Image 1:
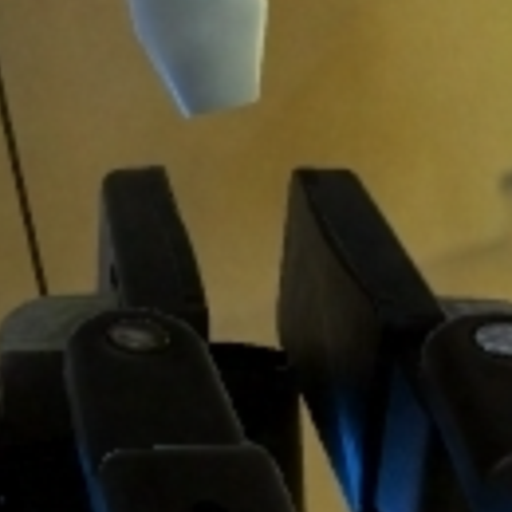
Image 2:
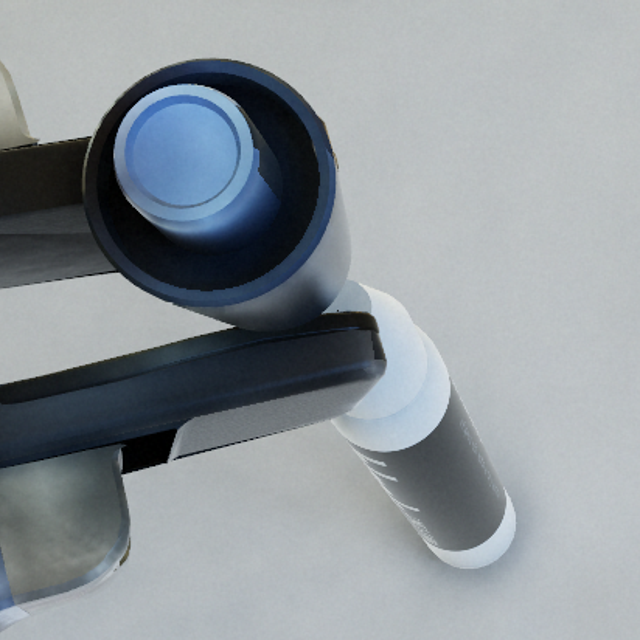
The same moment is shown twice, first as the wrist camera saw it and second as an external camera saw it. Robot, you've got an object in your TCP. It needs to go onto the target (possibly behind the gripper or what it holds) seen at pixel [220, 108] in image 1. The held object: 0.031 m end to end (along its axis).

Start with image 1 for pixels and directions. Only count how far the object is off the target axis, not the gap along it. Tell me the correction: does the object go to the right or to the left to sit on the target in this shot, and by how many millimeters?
To the right, 4.9 millimeters
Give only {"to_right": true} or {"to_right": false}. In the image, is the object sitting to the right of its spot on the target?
{"to_right": false}
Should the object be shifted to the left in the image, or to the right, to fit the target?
It should be shifted to the right.
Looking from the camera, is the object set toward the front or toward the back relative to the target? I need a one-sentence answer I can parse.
It is set toward the front.
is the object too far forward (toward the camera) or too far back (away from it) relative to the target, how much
too far forward, 1.8 mm
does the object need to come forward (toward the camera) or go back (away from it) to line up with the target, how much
back, 1.8 mm
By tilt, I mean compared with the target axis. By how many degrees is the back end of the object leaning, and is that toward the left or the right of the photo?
14°, toward the left.
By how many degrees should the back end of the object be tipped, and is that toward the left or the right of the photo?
14°, toward the right.
